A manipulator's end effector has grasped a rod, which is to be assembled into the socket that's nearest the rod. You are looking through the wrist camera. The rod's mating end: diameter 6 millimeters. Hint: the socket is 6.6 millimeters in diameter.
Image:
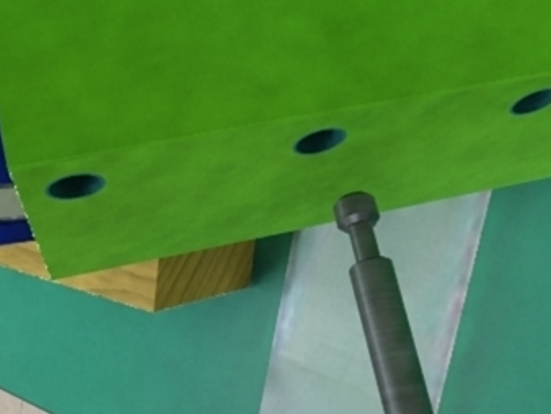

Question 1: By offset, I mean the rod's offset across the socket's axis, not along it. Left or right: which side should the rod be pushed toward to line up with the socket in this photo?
left
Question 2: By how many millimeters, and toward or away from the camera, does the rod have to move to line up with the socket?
5.5 mm toward the camera.
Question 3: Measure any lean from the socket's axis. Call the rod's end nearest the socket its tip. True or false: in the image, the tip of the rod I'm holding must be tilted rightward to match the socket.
False
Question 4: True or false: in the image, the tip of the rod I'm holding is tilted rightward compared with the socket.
True
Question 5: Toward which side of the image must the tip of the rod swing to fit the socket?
Left
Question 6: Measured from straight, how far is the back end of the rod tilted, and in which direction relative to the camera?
5°, toward the camera
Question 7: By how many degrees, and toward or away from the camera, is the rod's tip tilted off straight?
5 degrees, away from the camera.
